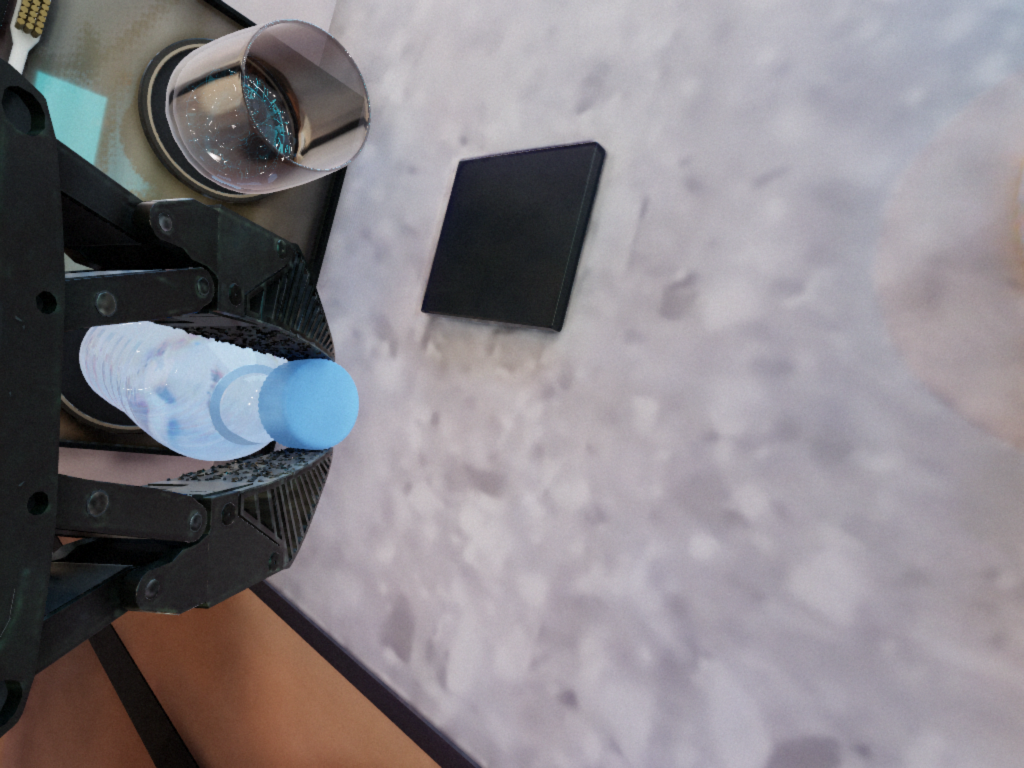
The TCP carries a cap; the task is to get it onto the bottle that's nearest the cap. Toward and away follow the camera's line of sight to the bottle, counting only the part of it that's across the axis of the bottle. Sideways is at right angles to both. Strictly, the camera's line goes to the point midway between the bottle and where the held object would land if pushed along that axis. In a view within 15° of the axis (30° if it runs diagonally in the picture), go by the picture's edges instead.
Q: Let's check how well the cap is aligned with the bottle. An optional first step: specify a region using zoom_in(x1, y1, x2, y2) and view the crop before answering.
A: zoom_in(180, 300, 370, 490)
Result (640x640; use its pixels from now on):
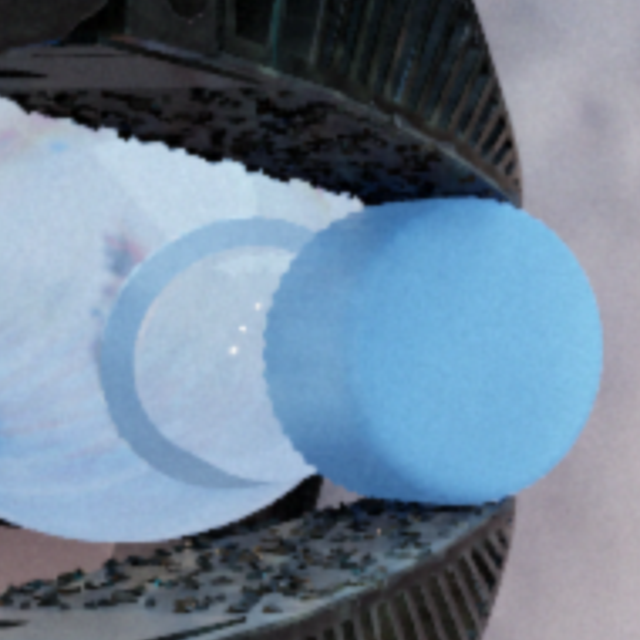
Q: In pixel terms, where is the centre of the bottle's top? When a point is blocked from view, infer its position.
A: [288, 371]
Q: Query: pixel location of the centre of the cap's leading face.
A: [401, 350]
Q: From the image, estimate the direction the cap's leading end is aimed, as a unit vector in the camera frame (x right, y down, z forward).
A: [-0.82, 0.02, 0.57]
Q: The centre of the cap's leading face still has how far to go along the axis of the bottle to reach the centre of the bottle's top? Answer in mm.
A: 25.5 mm
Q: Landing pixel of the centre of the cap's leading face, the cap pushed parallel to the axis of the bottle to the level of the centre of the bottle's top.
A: [290, 309]
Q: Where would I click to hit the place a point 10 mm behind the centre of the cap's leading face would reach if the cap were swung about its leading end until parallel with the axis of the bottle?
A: [451, 369]
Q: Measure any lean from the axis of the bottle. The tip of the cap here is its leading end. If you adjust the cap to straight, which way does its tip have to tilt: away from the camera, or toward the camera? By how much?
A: Away from the camera, 2 degrees
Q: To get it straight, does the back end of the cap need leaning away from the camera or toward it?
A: Toward the camera
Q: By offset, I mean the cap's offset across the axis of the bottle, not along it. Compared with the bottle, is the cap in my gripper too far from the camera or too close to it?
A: It's too close to the camera.
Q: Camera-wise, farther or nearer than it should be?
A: Nearer
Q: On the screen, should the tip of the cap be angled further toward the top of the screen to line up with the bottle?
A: Yes
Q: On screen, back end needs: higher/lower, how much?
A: Lower, 12°
